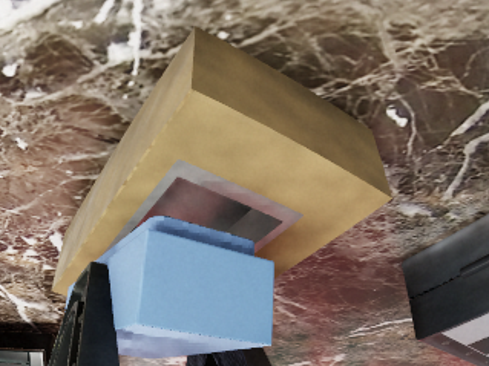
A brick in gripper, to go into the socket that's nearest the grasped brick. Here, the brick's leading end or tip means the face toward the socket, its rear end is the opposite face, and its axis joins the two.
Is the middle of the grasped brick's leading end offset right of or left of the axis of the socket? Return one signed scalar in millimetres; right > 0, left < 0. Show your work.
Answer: Leading end at (155, 259), socket at (175, 255)
Gap along the axis ≈ 13.2 mm
Pushed straight in, it lands at (159, 220)
Its miss has a component of 19.1 px left
Scale that way ≈ 3.3 px/mm
Offset = 19.1 / 3.3 = 5.8 mm
=> -5.8
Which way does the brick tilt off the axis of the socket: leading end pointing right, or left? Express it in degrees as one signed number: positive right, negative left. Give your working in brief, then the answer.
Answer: Leading end at (155, 259)
20 mm back along its center line: (147, 332)
If it were straight, that would be at (147, 327)
The difference has a component of 0.3 px left
At about 3.94 px/mm, that's 0.3 / 3.94 = 0.1 mm
Its rear end leans asin(0.1 / 20) = 0° that way
=> 0
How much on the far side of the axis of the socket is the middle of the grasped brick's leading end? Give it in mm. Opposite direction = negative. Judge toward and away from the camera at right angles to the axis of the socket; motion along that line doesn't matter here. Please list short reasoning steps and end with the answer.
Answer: Leading end at (155, 259), socket at (175, 255)
Gap along the axis ≈ 13.2 mm
Pushed straight in, it lands at (159, 220)
Its miss has a component of 33.1 px towards the camera
Scale that way ≈ 1.85 px/mm
Offset = 33.1 / 1.85 = 17.9 mm
=> -17.9
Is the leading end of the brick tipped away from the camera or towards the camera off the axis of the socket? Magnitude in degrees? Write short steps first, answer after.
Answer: If it were straight, the brick would be seen about 59° from end-on
It's seen about 72° from end-on
Its rear end leans 72 - 59 = 13° away from the camera, so its leading end points towards the camera
=> 13 degrees towards
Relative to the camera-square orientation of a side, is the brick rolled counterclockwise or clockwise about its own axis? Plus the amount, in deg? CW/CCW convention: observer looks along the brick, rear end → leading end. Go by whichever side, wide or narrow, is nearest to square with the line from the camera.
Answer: 23 degrees clockwise
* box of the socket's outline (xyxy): [91, 176, 283, 305]
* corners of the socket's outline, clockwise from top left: (177, 176), (283, 221), (173, 305), (91, 280)
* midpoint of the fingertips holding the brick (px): (157, 293)
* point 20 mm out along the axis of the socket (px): (170, 311)
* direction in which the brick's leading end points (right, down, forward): [0.09, -0.94, 0.34]
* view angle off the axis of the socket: 58 degrees
